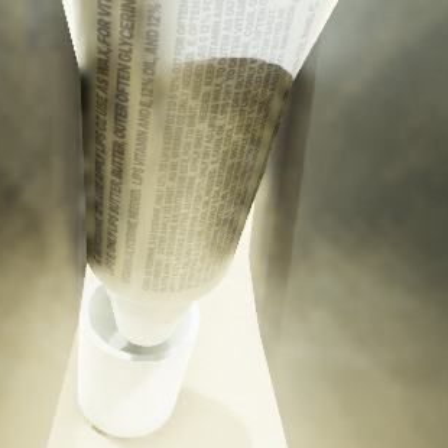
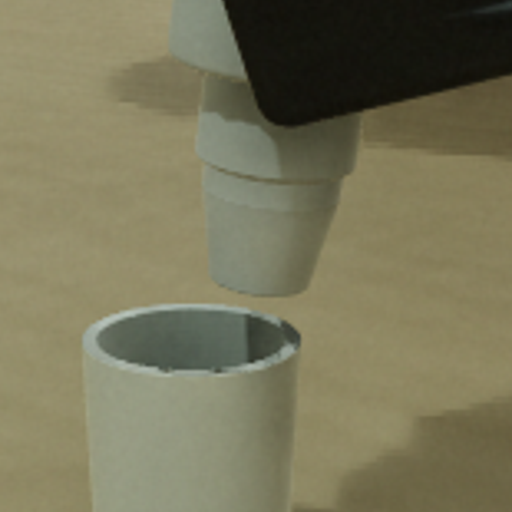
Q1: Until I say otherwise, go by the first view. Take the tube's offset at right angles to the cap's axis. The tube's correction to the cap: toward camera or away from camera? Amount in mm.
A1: Away from camera, 4.5 mm.

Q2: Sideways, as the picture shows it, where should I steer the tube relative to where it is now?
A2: Further left

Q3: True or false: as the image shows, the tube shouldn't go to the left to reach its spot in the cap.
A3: False

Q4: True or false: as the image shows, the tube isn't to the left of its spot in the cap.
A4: True

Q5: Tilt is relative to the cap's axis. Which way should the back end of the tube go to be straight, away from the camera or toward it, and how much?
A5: Away from the camera, 7 degrees.

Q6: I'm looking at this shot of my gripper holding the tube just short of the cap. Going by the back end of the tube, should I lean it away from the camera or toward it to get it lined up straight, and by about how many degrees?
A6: Away from the camera, 7°
